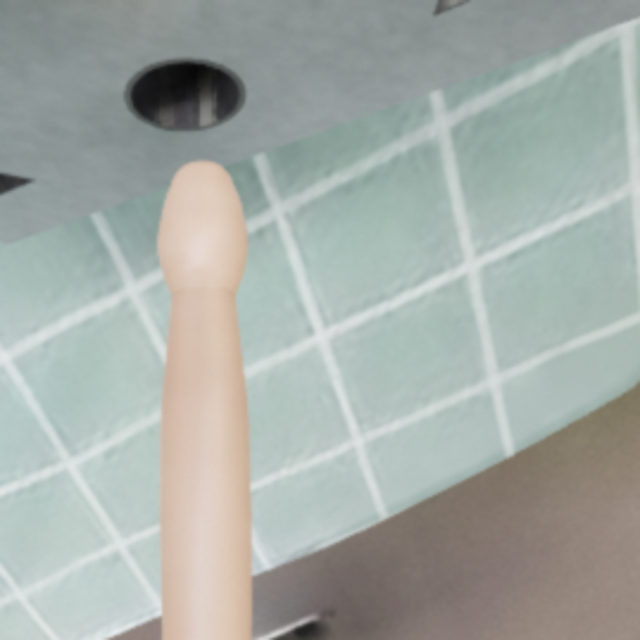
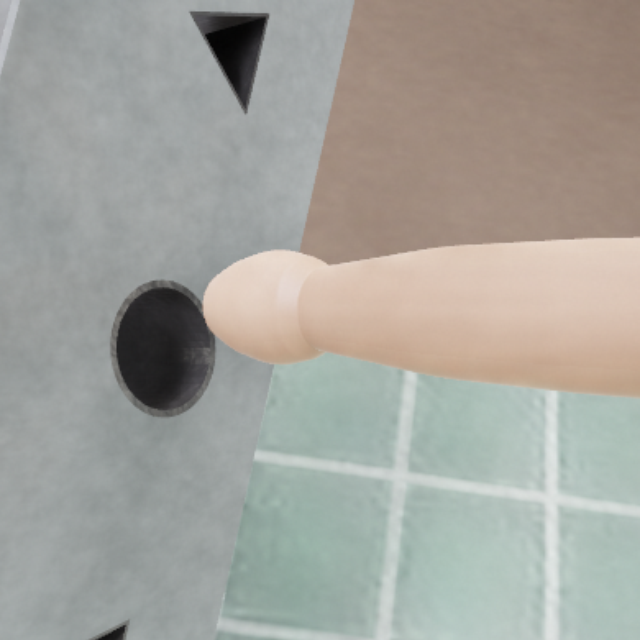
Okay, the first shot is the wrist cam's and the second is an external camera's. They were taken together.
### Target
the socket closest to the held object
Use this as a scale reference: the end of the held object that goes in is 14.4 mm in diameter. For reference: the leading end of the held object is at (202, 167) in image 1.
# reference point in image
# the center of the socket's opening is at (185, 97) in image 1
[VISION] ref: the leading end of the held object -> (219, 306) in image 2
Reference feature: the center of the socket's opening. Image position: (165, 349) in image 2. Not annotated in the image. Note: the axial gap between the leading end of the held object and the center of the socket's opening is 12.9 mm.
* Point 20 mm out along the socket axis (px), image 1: (188, 232)
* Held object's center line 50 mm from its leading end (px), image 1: (205, 495)
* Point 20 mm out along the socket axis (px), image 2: (265, 349)
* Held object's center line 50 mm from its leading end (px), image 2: (555, 316)
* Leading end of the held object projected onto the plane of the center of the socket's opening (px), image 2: (156, 308)
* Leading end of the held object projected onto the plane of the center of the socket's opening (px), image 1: (200, 76)
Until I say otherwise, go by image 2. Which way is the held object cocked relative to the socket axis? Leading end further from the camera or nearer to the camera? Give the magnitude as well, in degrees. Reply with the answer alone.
Nearer, 1°
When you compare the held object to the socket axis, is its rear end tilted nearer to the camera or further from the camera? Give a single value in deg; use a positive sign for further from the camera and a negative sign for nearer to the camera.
1
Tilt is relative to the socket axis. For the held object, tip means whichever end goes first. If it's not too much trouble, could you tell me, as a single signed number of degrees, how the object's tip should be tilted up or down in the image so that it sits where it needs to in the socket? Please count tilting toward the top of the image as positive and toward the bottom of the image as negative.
-3°
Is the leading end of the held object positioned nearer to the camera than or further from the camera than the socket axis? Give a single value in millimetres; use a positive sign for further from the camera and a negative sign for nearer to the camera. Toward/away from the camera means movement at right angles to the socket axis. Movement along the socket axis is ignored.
-1.3
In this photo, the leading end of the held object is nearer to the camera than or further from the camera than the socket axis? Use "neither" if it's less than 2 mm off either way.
neither
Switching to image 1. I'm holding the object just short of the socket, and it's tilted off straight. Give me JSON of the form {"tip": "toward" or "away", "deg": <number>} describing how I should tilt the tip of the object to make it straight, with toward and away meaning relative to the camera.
{"tip": "away", "deg": 3}
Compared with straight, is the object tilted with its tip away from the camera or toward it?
It's tilted with its tip toward the camera.
